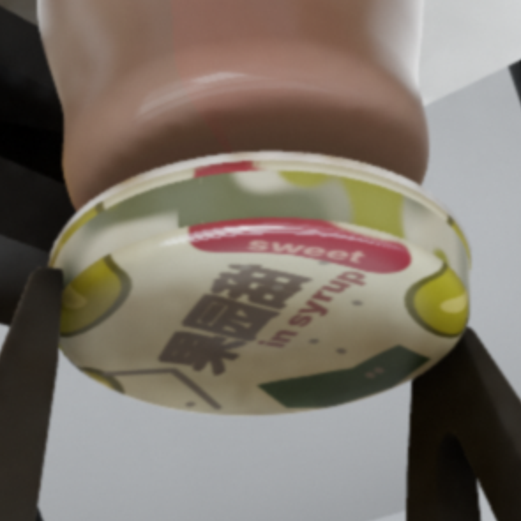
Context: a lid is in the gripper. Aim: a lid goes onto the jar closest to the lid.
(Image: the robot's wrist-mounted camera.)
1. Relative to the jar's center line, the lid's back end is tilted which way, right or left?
left

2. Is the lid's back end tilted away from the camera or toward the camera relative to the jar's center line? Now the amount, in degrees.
away, 1 degree

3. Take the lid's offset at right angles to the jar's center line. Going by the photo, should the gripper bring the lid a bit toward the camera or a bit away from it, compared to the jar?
A bit toward the camera, 5.7 mm.

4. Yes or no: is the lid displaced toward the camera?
No
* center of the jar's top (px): (254, 194)
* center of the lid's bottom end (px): (264, 275)
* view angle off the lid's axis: 59 degrees
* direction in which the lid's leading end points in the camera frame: [-0.07, -0.80, 0.60]
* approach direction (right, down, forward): [-0.14, -0.79, 0.60]
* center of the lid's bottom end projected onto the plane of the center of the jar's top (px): (258, 216)
